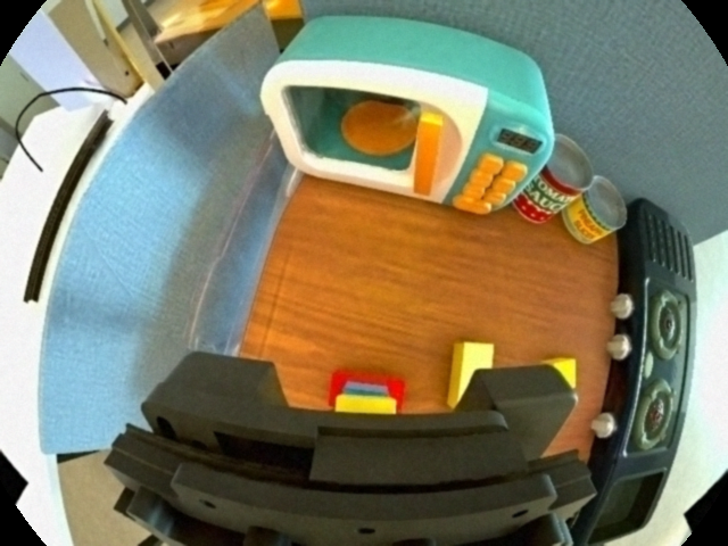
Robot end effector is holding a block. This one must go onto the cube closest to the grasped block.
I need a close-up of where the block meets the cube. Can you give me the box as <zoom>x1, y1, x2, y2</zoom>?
<zoom>290, 360, 410, 480</zoom>
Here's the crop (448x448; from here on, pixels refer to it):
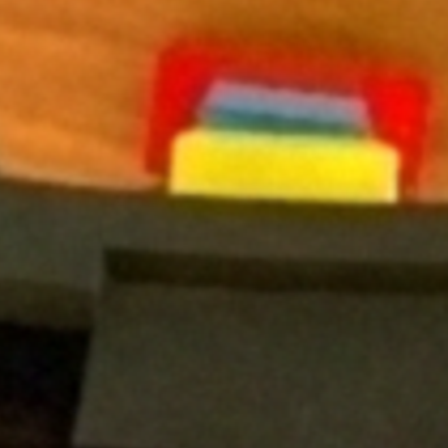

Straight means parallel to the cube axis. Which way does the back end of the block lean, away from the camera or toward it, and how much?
Toward the camera, 10 degrees.

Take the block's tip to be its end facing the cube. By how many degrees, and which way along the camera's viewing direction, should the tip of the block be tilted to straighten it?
10° toward the camera

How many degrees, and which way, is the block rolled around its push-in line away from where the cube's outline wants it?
4° counterclockwise.

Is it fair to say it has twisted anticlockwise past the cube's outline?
Yes

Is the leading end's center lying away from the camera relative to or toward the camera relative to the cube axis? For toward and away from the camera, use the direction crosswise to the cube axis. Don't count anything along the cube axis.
away

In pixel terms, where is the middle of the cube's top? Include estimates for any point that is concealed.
(274, 197)

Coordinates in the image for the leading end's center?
(278, 221)

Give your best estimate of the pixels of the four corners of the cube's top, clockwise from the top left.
(197, 104), (374, 126), (349, 286), (175, 263)

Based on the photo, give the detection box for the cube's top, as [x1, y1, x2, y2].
[175, 104, 374, 286]

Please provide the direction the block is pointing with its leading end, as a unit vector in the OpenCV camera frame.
[-0.01, 0.38, 0.92]

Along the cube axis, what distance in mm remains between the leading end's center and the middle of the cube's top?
Hard to tell from nearly end-on: roughly 0 to 19 mm. A look from the side would help.

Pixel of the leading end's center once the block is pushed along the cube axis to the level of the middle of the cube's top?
(279, 207)

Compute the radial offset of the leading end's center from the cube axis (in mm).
2.0 mm
